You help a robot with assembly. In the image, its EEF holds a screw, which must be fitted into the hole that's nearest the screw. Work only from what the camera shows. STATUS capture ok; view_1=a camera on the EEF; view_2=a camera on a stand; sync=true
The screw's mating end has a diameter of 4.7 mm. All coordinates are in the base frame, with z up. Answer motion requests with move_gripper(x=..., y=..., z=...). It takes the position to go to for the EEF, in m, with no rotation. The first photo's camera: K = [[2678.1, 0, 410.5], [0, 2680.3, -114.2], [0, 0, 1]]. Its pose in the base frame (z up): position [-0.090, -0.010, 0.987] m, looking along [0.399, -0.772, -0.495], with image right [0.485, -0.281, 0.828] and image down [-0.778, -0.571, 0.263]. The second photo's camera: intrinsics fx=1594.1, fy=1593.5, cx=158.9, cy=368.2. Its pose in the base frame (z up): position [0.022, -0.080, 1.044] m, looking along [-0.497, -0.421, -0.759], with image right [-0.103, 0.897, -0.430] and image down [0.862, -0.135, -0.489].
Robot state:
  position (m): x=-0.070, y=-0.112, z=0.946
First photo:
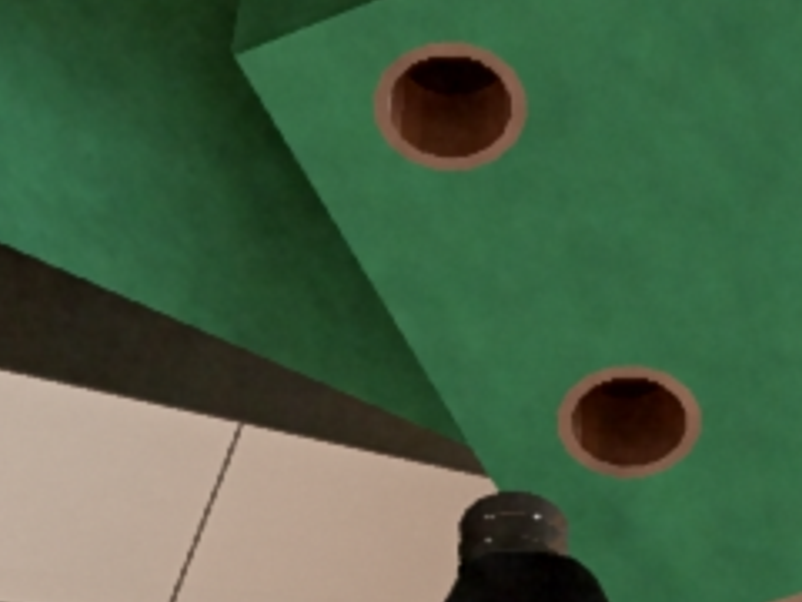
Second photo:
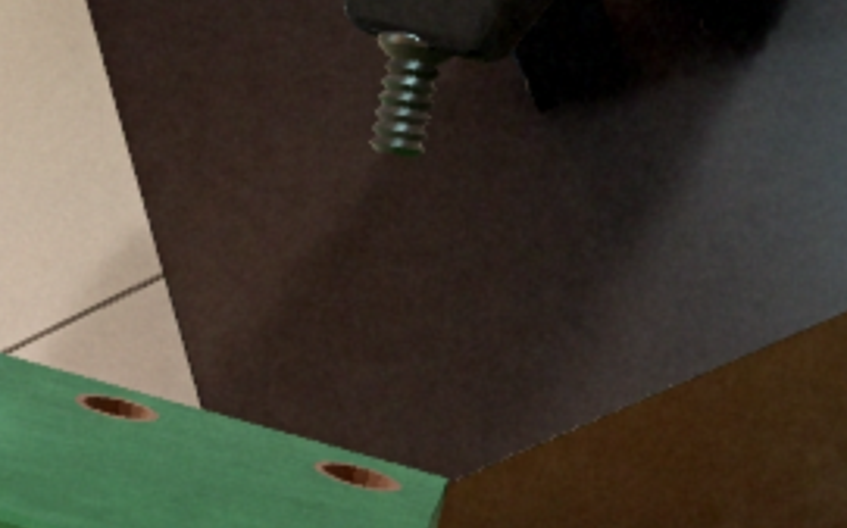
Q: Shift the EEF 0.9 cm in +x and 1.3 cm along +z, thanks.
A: move_gripper(x=-0.061, y=-0.112, z=0.959)
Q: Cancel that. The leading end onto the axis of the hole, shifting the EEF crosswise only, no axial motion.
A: move_gripper(x=-0.071, y=-0.109, z=0.943)
